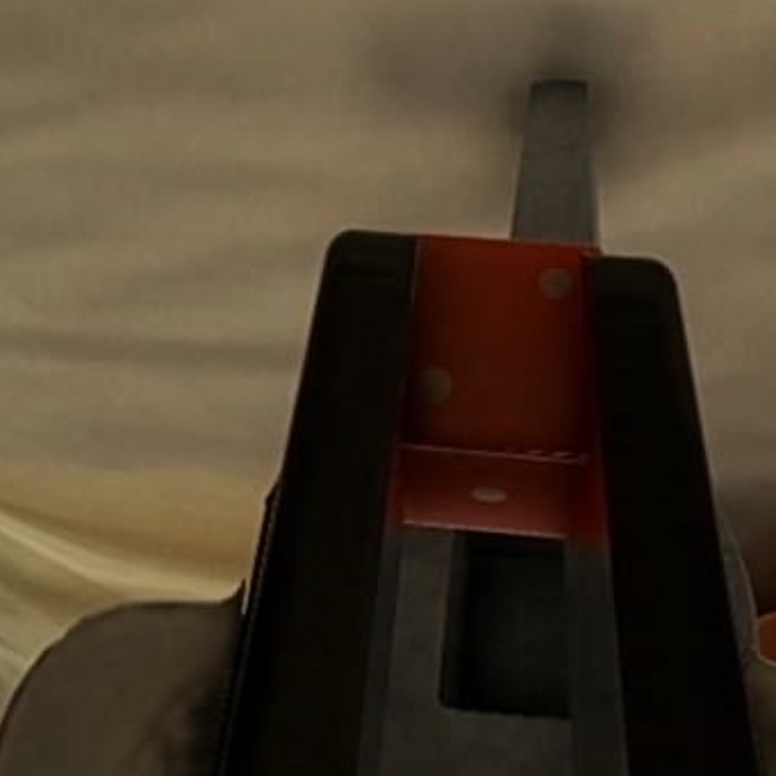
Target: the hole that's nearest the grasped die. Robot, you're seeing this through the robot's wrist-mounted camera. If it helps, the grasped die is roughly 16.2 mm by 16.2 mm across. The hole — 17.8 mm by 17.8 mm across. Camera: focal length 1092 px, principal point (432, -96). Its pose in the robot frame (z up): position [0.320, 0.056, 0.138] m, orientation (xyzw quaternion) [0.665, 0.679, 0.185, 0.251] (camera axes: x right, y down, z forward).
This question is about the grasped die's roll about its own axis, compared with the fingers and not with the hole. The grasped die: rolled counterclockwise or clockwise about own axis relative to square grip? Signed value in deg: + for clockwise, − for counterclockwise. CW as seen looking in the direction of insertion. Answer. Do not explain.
0
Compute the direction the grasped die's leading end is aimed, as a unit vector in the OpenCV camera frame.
[0.01, 0.75, 0.66]
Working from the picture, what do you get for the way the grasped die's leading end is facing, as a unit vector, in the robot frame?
[1.00, -0.01, -0.09]
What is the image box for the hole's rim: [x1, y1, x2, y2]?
[435, 512, 627, 723]
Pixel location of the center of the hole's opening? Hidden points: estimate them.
(534, 609)
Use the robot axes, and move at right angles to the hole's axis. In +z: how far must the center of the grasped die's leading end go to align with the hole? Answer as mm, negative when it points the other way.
+0.2
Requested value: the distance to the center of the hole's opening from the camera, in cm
12.9 cm
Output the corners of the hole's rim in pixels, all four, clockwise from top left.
(455, 512), (624, 519), (627, 723), (435, 708)
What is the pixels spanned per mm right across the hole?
10.2
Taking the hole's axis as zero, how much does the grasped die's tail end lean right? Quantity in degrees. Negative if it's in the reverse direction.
+8
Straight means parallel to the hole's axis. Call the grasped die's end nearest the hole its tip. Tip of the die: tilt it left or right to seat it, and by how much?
Right by 8°
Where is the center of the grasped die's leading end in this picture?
(490, 429)
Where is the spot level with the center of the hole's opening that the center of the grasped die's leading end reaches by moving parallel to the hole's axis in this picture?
(540, 607)
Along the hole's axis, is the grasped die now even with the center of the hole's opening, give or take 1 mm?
no
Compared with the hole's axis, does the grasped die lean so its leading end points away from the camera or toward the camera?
away
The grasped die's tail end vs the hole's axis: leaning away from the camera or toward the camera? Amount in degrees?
9° toward
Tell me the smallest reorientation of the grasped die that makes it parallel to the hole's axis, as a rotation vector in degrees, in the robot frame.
[1, -5, 10]
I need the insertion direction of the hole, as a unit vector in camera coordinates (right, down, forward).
[0.18, 0.81, 0.56]
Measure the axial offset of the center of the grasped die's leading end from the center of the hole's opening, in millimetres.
33.0
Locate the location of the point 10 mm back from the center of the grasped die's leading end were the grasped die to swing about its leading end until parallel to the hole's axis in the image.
(471, 359)
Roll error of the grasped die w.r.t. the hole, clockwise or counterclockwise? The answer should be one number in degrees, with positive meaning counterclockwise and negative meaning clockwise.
+2
